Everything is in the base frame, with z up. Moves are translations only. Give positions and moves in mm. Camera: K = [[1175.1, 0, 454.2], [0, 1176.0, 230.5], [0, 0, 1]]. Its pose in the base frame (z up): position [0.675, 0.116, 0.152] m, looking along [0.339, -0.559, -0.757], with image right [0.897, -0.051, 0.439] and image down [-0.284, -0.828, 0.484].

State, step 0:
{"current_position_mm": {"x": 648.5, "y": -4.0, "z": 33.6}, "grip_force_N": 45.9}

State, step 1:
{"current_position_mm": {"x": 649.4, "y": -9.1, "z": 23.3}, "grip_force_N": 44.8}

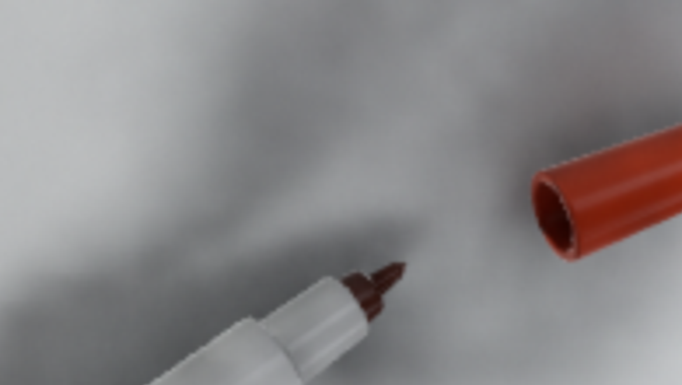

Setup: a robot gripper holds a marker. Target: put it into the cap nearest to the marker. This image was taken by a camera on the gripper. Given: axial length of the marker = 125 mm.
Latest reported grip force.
44.8 N
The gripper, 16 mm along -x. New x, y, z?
{"x": 633.4, "y": -9.1, "z": 23.3}
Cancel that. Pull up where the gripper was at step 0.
{"x": 648.5, "y": -4.0, "z": 33.6}
